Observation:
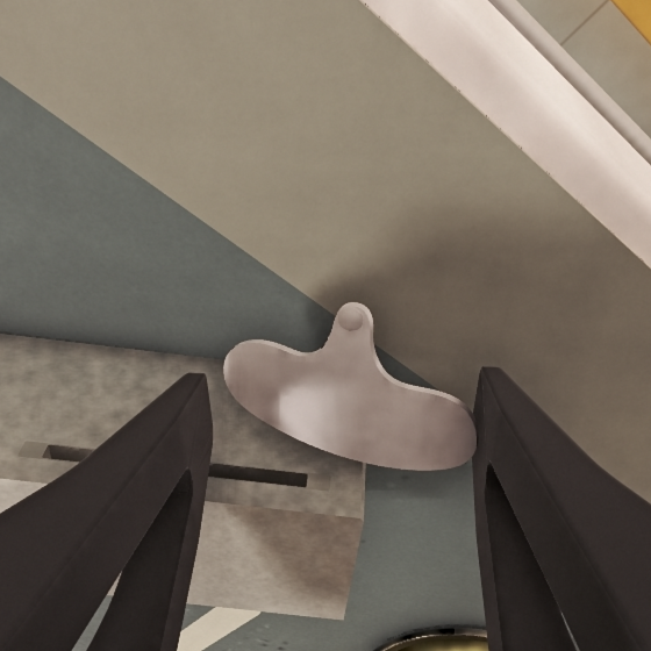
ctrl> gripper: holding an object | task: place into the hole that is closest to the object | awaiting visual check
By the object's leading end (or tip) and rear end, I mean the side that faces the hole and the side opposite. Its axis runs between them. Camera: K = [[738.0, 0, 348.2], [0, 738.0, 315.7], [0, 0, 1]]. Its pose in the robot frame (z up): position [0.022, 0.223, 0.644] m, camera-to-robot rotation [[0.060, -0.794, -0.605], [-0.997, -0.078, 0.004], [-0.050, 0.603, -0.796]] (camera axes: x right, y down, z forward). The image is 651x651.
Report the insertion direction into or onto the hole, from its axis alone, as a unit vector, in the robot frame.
[-1.00, 0.06, 0.00]
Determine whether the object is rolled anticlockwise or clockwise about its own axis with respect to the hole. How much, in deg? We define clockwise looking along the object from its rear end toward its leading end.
Clockwise, 19.9°
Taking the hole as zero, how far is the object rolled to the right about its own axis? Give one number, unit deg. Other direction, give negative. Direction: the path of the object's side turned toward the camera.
-19.9
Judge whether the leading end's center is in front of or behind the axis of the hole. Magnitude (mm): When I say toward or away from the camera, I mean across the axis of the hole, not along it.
In front, 3 mm
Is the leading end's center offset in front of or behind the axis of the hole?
In front
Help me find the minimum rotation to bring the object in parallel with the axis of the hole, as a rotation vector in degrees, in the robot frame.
[-1, -11, -1]
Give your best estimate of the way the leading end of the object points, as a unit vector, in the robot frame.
[-0.98, 0.04, 0.20]
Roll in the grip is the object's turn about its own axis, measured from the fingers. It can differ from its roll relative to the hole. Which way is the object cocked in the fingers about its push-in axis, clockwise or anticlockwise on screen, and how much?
clockwise, 19.5°
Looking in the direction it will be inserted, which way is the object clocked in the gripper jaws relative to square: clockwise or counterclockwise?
Clockwise
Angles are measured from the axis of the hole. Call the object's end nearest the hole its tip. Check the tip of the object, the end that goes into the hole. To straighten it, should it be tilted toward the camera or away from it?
Away from it
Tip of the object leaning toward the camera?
Yes
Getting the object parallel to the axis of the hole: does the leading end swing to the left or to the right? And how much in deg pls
Right, 0.4°
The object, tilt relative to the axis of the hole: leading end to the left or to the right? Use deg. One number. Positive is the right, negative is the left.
-0.4
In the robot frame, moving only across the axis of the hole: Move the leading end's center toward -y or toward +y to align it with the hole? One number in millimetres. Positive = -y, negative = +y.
-27
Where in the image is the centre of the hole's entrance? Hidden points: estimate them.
(176, 466)
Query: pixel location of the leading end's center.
(336, 452)
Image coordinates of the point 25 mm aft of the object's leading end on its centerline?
(354, 317)
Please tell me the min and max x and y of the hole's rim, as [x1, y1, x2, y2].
[41, 444, 308, 487]
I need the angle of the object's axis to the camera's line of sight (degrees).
53.8°
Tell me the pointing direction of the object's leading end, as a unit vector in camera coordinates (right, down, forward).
[-0.11, 0.89, 0.43]
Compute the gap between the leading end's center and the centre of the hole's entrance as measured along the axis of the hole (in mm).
9 mm
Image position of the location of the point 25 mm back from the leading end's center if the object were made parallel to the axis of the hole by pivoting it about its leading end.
(355, 336)
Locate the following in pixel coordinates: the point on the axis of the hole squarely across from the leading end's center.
(175, 431)
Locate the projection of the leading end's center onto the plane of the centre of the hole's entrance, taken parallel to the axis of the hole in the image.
(331, 486)
